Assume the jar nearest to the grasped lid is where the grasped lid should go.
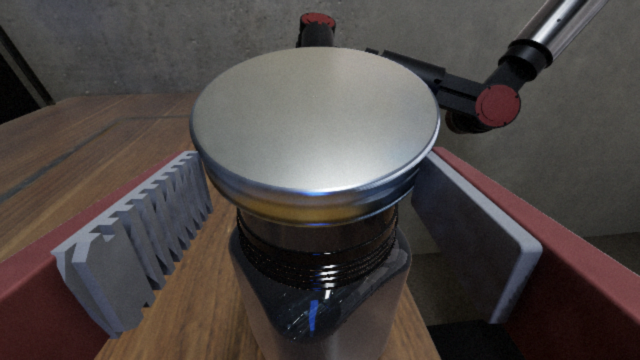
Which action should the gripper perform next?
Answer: Tilt the grasped lid's top 17° away from the viewer, pivoting on its lower end. Move the grasped lid 0.75 cm away from the viewer. Then guide it straight on.
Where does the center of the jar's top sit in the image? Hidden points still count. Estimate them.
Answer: [317, 191]
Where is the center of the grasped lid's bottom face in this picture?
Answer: [317, 133]
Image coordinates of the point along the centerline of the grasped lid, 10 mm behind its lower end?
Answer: [316, 111]
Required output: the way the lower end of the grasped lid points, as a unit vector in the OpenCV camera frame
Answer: [0.02, 0.64, 0.77]
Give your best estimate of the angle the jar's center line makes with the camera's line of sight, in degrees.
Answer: 54
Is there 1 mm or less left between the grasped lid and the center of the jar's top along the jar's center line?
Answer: no
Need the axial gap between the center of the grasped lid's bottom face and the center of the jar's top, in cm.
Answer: 3.35
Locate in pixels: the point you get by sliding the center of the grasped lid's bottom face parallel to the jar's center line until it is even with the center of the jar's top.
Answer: [318, 201]
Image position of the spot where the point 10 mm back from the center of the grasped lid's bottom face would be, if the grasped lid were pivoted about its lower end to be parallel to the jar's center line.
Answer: [317, 108]
